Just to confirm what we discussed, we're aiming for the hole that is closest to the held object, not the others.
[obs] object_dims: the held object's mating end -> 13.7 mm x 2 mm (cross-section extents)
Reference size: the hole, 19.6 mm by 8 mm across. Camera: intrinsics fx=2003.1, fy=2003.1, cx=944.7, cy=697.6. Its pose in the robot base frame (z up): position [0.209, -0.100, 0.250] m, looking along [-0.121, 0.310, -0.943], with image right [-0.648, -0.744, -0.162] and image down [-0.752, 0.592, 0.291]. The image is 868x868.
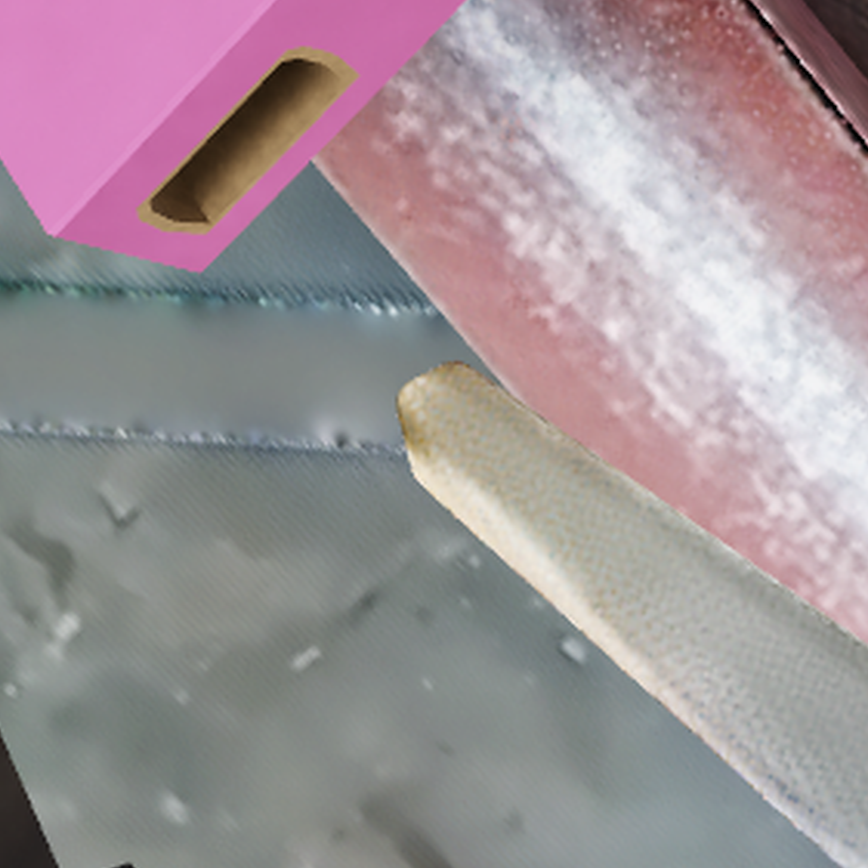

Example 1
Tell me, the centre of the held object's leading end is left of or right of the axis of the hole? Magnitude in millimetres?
0.2 mm right
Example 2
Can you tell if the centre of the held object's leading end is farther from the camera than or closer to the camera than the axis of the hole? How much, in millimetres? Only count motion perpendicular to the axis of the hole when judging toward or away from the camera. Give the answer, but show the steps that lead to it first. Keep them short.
Leading end at [406, 381], hole at [246, 143]
Gap along the axis ≈ 25.1 mm
Pushed straight in, it lands at [257, 154]
Its miss has a component of 14.3 px farther from the camera
Scale that way ≈ 7.05 px/mm
Offset = 14.3 / 7.05 = 2.0 mm
=> 2.0 mm farther
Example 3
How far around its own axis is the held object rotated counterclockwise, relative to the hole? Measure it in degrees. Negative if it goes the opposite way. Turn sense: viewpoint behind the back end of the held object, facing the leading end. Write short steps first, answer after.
Across its leading end, its midline runs from [386, 408] to [426, 354]
Matched to the hole, that would run from [389, 409] to [424, 354]
So it's rolled about 10° clockwise
=> -10
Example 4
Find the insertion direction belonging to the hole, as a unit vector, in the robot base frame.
[0.95, 0.00, -0.32]
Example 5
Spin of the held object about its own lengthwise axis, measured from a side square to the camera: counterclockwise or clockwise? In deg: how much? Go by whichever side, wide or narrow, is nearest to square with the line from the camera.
7° counterclockwise
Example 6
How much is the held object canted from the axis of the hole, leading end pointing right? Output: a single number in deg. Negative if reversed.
-16
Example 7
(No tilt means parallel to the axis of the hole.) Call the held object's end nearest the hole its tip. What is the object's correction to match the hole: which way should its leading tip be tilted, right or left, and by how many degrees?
Right, 16 degrees
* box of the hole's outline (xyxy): [139, 51, 353, 229]
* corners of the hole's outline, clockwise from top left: [291, 51], [353, 77], [205, 229], [139, 211]
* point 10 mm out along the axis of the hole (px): [306, 233]
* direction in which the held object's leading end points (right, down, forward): [-0.77, -0.62, 0.17]
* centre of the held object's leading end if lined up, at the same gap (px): [397, 373]
